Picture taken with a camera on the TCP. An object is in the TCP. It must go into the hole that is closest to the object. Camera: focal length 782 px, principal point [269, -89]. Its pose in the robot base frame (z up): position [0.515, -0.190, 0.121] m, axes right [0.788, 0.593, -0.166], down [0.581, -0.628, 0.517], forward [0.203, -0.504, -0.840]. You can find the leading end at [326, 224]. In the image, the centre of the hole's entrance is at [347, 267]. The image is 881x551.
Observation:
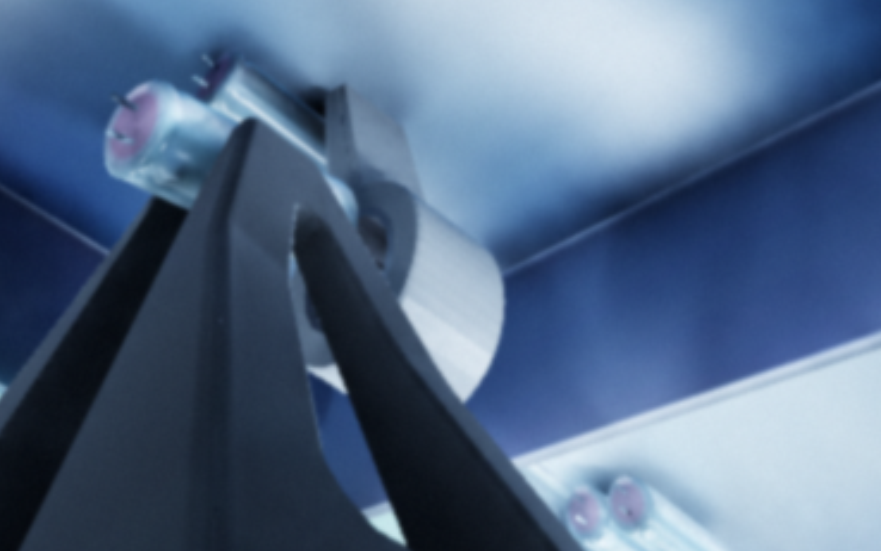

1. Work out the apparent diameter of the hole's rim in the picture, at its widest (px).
118 px

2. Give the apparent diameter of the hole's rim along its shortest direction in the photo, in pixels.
62 px

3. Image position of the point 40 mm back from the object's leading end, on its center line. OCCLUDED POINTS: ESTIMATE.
[136, 126]

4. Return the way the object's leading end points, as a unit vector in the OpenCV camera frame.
[0.66, 0.53, 0.53]

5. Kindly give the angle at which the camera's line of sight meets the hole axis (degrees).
58 deg

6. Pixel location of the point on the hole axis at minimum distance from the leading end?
[334, 258]

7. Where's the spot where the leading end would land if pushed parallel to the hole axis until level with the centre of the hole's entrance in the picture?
[339, 233]

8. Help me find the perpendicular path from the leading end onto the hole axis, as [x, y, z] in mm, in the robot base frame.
[0.2, 2.8, 7.2]

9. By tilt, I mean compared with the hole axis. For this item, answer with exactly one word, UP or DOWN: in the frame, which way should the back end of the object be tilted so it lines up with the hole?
UP

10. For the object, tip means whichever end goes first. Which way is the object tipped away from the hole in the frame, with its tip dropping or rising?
rising

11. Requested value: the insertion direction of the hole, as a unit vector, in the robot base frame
[1.00, -0.06, 0.00]

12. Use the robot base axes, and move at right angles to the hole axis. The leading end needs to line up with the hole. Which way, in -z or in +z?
+z

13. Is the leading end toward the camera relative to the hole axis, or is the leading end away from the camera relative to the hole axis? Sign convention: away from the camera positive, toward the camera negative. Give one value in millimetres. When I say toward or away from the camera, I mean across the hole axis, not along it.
6.9

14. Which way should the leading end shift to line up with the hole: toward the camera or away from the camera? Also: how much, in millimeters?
Toward, 6.9 mm

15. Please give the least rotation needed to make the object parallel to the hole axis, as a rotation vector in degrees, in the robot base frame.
[-1, -16, 9]

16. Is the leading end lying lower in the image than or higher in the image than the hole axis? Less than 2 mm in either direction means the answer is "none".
Higher

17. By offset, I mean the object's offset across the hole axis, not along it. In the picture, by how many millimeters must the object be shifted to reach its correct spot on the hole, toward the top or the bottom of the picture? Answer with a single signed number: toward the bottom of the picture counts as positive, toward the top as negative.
+3.4 mm

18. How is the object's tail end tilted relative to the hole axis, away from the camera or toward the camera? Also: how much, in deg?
Toward, 18 deg

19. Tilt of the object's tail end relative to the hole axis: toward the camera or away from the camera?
Toward

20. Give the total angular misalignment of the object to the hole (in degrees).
18 deg
